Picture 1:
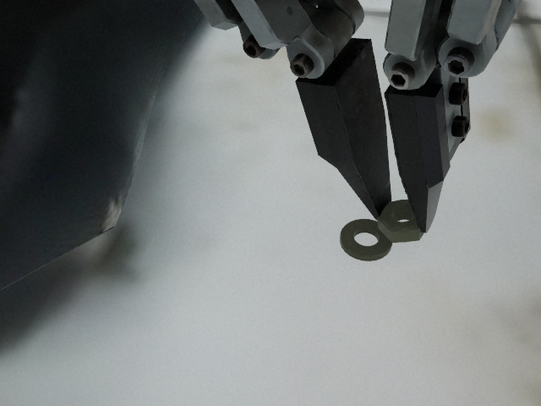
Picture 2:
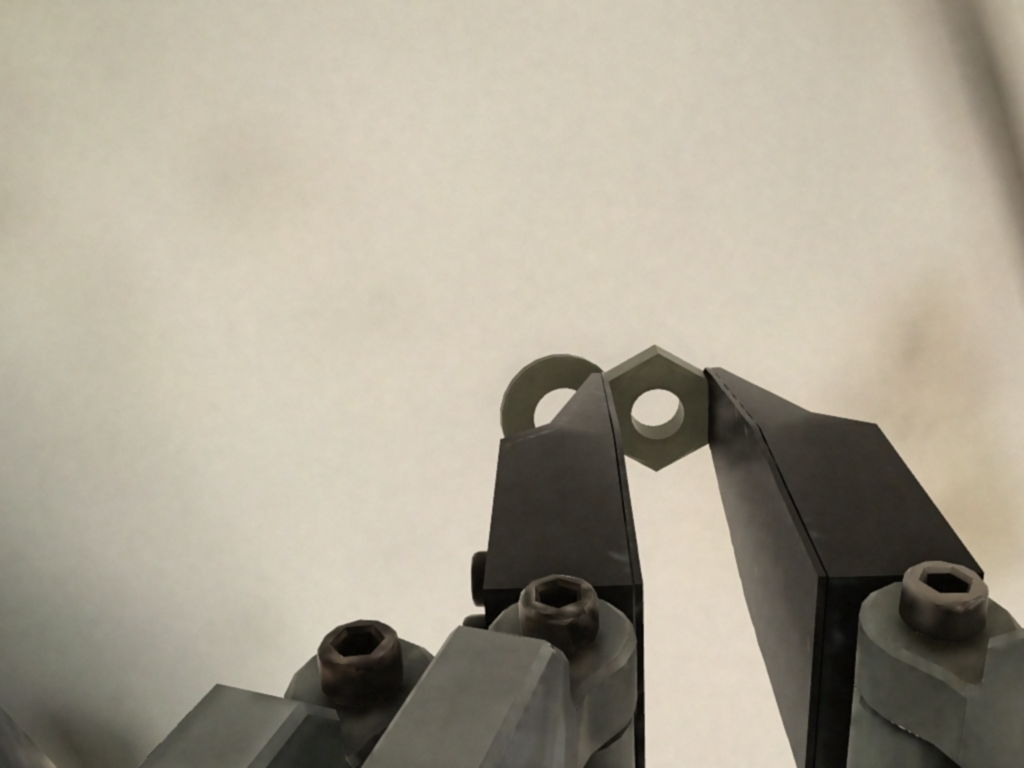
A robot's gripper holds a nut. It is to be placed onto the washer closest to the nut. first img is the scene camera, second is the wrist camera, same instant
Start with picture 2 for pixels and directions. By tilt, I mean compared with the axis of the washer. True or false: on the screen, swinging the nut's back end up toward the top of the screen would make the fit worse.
False

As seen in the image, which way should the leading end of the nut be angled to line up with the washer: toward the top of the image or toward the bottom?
bottom

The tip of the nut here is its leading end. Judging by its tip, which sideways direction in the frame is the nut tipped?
Right

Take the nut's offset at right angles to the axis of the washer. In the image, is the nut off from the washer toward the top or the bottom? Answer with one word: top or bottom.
top

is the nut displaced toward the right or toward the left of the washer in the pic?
toward the right

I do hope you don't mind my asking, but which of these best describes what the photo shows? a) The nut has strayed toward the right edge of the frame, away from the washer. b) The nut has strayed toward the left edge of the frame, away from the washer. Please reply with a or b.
a
